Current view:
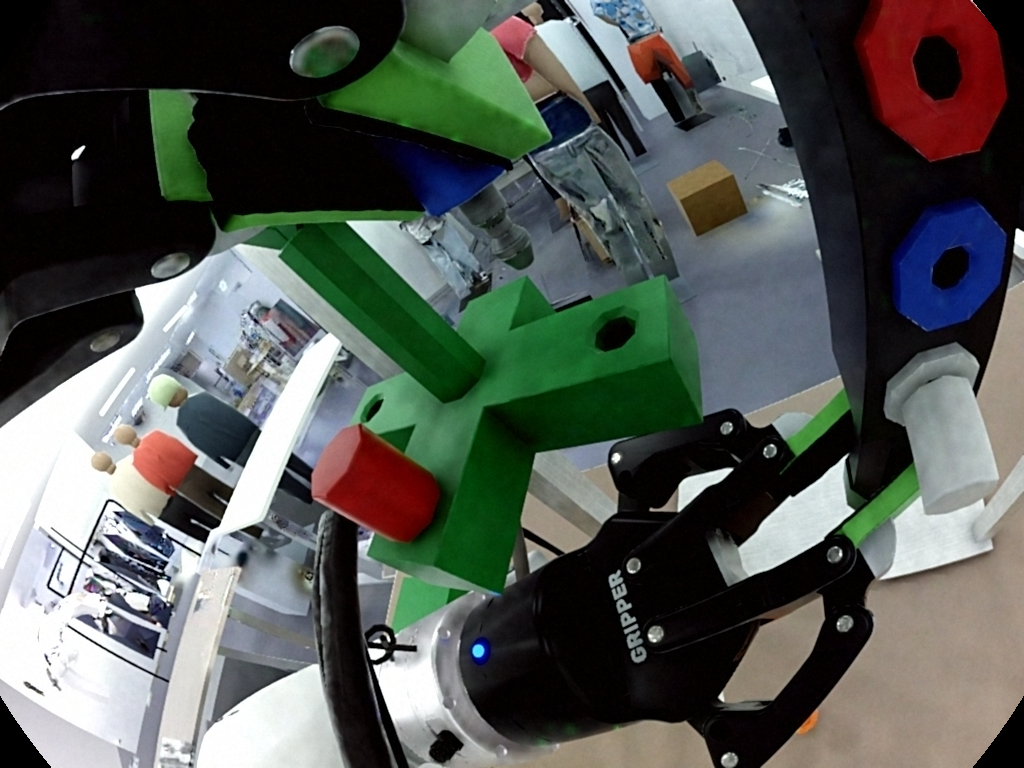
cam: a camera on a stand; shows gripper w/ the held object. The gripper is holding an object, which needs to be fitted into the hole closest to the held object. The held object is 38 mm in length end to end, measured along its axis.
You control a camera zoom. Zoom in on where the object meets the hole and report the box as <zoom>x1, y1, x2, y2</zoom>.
<zoom>360, 190, 710, 540</zoom>
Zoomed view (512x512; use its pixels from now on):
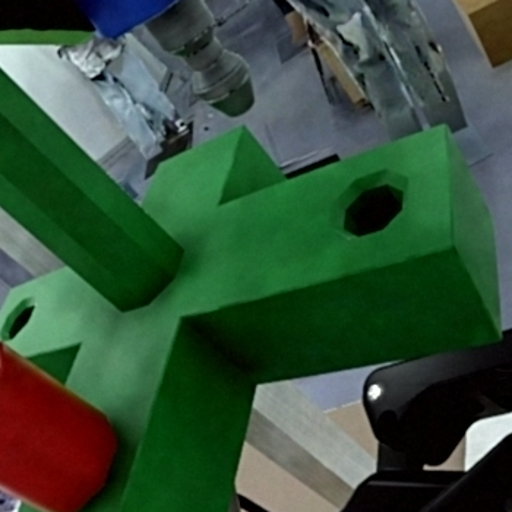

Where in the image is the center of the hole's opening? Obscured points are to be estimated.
(368, 202)

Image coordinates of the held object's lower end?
(242, 109)

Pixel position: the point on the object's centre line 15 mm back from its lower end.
(172, 11)

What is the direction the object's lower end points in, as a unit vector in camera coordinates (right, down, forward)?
[0.54, 0.62, 0.56]

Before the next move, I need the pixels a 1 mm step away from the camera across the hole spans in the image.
4.4

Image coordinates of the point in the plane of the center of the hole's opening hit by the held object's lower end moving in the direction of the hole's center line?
(328, 219)

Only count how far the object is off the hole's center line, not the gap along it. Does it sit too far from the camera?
Yes.

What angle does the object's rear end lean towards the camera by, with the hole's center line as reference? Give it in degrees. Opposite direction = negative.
0

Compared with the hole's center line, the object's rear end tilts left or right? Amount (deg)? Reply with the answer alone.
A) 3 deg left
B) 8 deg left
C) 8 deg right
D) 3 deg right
D
